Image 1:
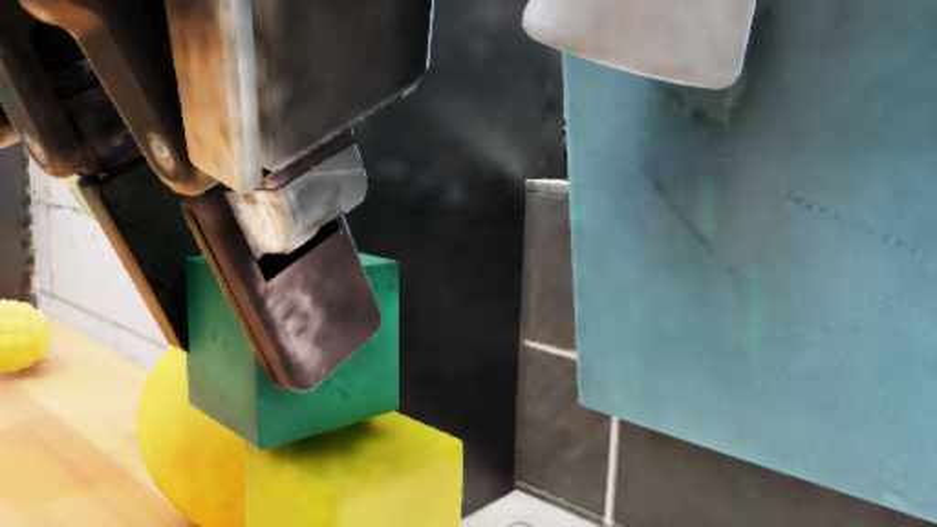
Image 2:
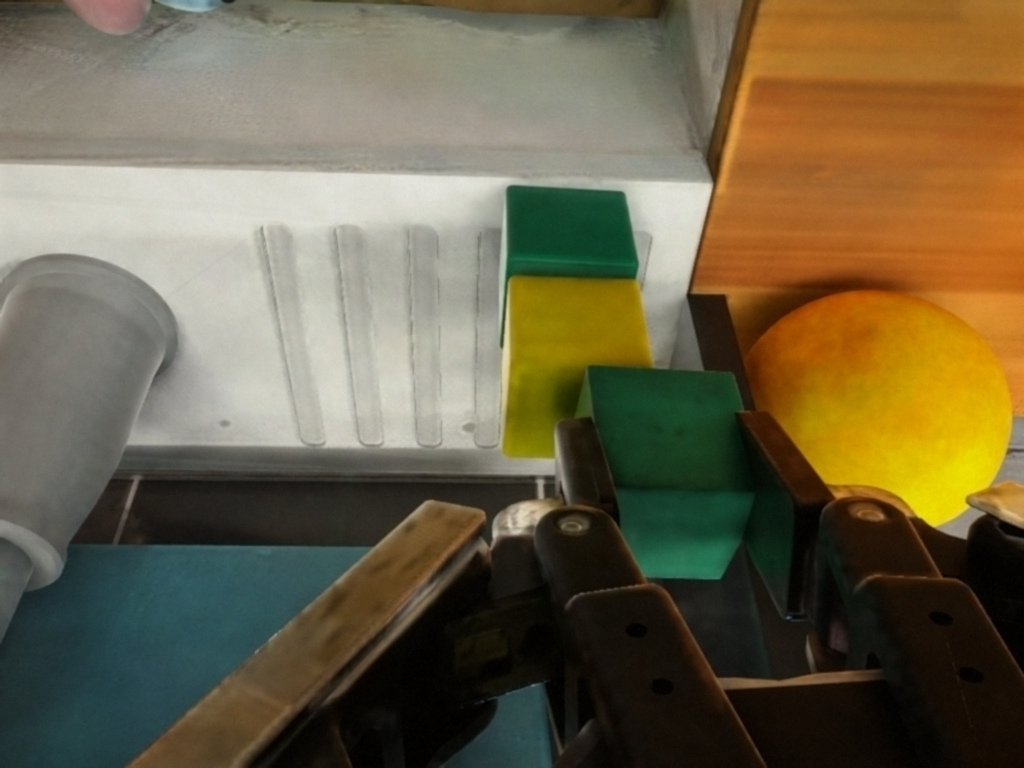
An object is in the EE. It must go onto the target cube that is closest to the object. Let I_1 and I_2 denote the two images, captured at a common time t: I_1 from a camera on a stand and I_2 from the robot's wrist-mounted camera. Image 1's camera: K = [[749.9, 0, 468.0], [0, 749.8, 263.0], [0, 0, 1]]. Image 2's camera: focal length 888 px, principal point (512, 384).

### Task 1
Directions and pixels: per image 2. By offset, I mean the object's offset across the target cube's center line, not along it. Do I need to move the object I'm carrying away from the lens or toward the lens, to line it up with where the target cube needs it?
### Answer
I need to move it away from the lens.
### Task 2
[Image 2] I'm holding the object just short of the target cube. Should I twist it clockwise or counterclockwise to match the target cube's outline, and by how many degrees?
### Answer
Counterclockwise, 3 degrees.
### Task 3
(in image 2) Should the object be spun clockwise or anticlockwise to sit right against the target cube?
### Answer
anticlockwise
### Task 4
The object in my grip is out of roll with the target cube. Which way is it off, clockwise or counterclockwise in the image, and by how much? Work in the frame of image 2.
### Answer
Clockwise, by 3°.
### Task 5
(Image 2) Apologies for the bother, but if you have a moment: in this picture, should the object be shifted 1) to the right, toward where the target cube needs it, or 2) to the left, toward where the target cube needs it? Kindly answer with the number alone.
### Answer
2
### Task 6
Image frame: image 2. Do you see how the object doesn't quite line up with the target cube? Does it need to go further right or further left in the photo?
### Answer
It needs to go further left.
